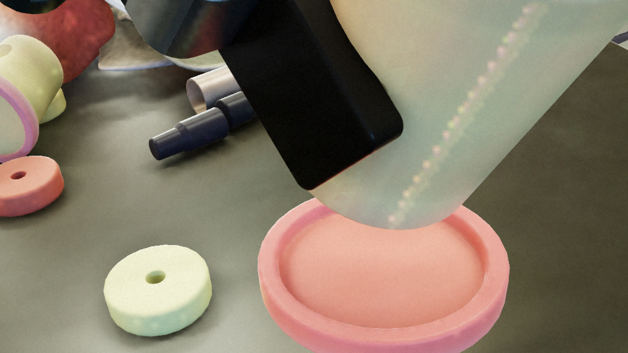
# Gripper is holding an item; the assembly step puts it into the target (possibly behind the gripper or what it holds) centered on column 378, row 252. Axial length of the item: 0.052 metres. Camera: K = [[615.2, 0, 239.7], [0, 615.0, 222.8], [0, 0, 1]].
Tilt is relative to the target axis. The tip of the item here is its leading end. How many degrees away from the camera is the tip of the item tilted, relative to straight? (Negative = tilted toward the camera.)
16°

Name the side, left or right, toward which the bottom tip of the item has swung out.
left

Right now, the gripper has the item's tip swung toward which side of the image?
Left
